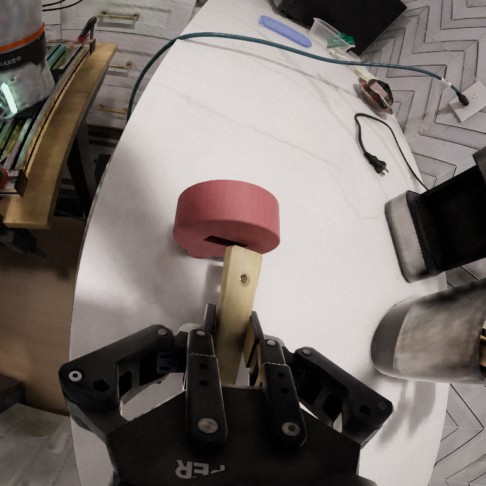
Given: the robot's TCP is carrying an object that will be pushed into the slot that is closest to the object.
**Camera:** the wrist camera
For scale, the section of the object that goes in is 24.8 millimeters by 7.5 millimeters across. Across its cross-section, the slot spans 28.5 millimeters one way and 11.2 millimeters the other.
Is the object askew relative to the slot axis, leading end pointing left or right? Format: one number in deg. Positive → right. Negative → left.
7

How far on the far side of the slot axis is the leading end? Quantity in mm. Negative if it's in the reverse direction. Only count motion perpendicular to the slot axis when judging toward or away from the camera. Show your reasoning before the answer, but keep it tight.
Leading end at (245, 249), slot at (226, 242)
Gap along the axis ≈ 3.4 mm
Pushed straight in, it lands at (245, 244)
Its miss has a component of 1.1 px away from the camera
Scale that way ≈ 0.52 px/mm
Offset = 1.1 / 0.52 = 2.1 mm
Answer: 2.1

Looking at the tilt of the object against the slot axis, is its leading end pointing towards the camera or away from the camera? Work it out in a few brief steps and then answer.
If it were straight, the object would be seen about 72° from end-on
It's seen about 76° from end-on
Its tail end leans 76 - 72 = 4° away from the camera, so its leading end points towards the camera
Answer: Towards

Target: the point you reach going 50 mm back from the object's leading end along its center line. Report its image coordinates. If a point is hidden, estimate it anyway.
(232, 326)

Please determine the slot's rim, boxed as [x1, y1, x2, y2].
[202, 235, 248, 249]

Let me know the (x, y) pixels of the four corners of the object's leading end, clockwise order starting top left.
(226, 245), (233, 243), (262, 253), (255, 254)

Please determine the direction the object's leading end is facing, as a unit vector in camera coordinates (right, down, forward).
[0.15, -0.95, 0.27]

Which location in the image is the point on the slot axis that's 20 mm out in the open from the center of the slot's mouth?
(224, 273)
